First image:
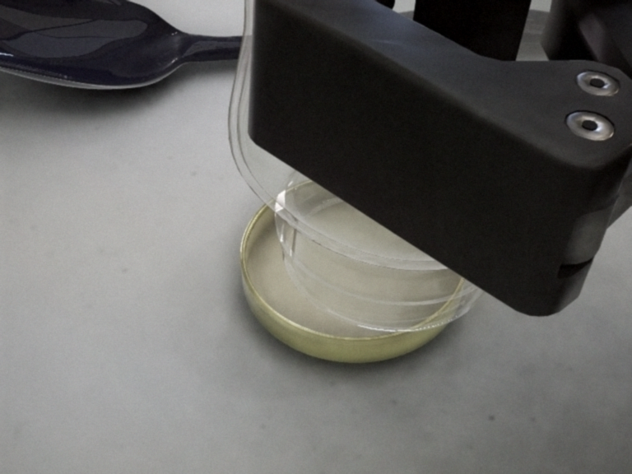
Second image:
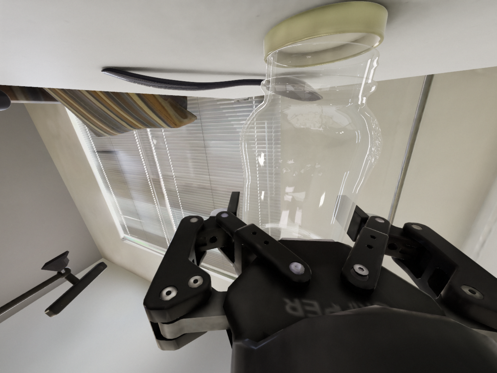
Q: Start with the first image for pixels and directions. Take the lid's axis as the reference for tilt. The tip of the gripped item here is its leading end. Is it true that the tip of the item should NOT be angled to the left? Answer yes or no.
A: yes
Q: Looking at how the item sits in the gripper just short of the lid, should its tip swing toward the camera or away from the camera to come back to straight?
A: Its tip should swing 6° away from the camera.
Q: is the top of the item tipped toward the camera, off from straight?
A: no
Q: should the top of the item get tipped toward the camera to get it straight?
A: yes
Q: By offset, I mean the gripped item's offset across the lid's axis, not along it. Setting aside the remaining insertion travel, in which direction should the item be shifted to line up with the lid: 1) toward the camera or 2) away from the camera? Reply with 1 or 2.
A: 2
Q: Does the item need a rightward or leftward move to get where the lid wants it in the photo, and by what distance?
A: Leftward, 9.4 mm
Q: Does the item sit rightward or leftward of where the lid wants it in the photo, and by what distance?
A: Rightward, 9.4 mm
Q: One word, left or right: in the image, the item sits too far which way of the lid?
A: right
